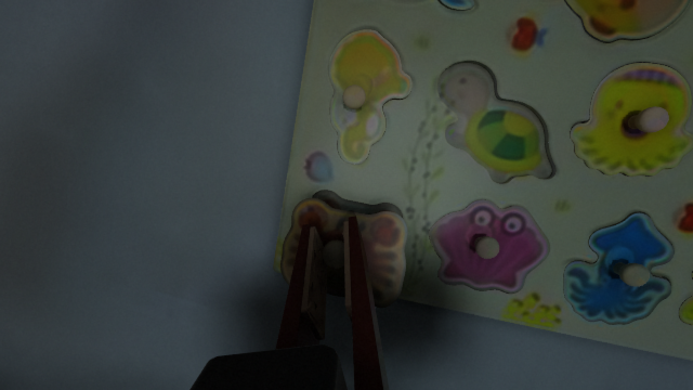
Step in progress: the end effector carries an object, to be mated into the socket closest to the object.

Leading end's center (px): (344, 249)
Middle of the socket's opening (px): (351, 232)
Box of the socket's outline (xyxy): [301, 190, 402, 274]
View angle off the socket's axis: 16°
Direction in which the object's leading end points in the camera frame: [0.14, 0.12, 0.98]
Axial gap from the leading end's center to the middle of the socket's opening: 31 mm
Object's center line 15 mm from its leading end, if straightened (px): (340, 260)
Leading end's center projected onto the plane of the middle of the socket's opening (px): (349, 232)
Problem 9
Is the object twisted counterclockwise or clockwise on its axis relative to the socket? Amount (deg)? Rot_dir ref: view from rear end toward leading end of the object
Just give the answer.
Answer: Counterclockwise, 3°
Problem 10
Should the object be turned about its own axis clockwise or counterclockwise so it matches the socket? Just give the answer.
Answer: Clockwise
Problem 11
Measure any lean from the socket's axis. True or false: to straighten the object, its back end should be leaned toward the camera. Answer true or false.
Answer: false
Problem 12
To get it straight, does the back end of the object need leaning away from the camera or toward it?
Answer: Away from the camera
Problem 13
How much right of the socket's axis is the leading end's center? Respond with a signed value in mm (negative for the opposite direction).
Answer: -1
